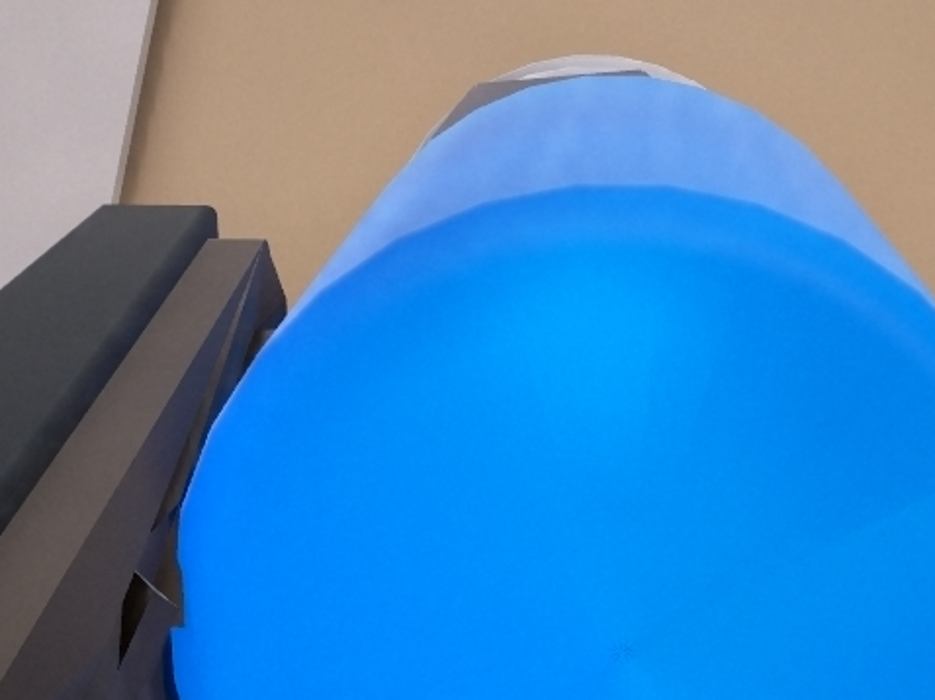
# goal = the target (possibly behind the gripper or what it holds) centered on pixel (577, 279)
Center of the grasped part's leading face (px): (616,362)
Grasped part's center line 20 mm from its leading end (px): (618,483)

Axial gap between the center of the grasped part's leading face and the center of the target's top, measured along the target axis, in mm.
Can't tell exactly when looking along the axis: roughly 0 to 11 mm. A side view would help.

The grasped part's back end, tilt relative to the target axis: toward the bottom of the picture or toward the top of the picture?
Down

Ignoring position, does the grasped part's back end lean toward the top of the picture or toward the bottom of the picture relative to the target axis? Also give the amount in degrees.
9° down

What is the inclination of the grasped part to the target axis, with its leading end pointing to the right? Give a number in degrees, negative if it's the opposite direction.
-1

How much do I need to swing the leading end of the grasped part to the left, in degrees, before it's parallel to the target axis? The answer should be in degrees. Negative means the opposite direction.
-1

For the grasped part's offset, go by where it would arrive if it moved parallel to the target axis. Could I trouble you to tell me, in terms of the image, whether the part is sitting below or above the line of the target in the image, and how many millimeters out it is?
Below, 3 mm

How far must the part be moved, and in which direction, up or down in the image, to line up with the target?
3 mm up
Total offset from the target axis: 4 mm
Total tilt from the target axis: 9°
